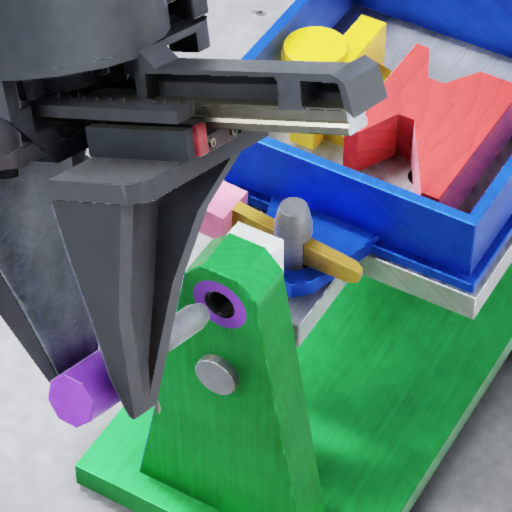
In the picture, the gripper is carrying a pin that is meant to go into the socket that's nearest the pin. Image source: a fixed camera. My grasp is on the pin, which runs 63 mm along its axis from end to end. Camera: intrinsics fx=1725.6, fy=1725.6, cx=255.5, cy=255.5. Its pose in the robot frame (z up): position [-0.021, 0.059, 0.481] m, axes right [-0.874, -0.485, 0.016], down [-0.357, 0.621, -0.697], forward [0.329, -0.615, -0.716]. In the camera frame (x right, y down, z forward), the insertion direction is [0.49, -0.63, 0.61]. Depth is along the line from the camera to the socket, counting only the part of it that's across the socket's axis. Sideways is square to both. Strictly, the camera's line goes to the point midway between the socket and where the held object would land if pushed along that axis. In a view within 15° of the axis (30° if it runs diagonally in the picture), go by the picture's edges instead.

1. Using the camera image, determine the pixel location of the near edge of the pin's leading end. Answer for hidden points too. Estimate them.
[207, 305]

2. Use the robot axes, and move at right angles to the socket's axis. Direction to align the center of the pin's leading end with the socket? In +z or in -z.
-z

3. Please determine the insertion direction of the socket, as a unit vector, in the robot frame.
[0.00, -1.00, 0.01]

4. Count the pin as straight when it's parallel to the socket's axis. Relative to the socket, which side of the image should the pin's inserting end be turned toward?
Left

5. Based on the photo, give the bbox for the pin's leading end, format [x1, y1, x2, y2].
[192, 301, 211, 323]

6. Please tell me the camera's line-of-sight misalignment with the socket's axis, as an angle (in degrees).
55

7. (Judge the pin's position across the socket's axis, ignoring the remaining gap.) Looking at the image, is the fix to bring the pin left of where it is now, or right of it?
The fix is to bring it right.

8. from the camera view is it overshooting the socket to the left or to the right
to the left

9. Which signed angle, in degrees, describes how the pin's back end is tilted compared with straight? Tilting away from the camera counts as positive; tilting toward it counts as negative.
-16°

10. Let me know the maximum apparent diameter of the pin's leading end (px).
23

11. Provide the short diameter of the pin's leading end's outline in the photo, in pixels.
18

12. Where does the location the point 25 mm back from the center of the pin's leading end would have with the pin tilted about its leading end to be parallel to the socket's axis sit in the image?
[156, 370]

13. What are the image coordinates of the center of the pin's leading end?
[201, 312]

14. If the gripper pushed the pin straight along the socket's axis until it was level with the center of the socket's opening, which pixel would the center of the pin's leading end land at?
[215, 294]

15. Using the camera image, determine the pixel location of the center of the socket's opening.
[219, 304]

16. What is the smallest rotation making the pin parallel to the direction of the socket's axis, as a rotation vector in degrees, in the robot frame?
[-19, 0, 4]

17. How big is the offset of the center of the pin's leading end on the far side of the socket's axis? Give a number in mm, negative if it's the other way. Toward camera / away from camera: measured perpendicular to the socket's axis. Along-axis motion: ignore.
-2.6

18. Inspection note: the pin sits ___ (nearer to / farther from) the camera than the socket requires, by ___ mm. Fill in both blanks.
Nearer to, 2.6 mm

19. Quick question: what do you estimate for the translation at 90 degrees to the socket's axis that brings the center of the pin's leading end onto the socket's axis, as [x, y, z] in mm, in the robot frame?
[-1.3, 0.0, -3.5]

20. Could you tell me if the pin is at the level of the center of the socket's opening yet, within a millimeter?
No
